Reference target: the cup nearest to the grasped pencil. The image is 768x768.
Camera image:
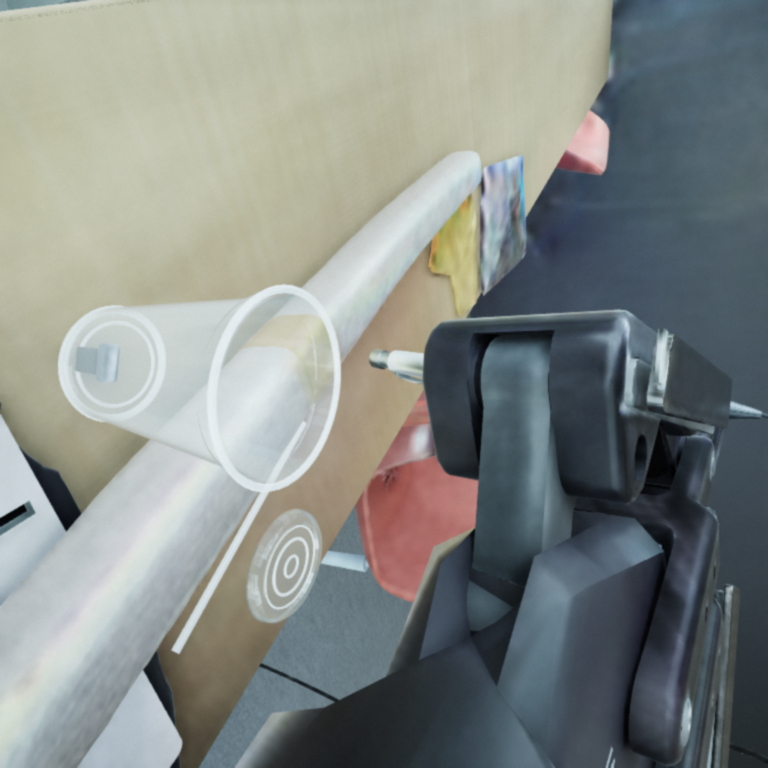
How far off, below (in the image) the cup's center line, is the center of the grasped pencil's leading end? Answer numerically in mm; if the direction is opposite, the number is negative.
-18.6
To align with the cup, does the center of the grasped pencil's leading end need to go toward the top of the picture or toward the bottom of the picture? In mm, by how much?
18.6 mm down
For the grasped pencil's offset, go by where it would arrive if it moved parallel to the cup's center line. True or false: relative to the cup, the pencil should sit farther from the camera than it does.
False
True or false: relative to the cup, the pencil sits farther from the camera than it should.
True
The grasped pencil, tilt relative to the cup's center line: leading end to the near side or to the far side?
Far side
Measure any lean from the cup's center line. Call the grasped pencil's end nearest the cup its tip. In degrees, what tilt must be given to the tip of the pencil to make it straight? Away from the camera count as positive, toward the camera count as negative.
-16.2°
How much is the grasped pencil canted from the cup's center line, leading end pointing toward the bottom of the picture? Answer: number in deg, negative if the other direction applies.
-2.1
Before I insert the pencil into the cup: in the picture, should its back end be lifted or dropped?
Lifted
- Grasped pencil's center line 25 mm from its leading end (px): [418, 364]
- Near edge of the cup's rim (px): [220, 385]
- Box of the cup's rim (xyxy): [219, 293, 338, 483]
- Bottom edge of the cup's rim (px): [276, 483]
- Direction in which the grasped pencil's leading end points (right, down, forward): [-0.73, -0.13, 0.67]
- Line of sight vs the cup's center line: 53.8°
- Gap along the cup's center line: 37.0 mm
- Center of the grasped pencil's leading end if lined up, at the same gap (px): [359, 400]
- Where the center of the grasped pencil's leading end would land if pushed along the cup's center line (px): [304, 351]
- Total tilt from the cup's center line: 16.3°
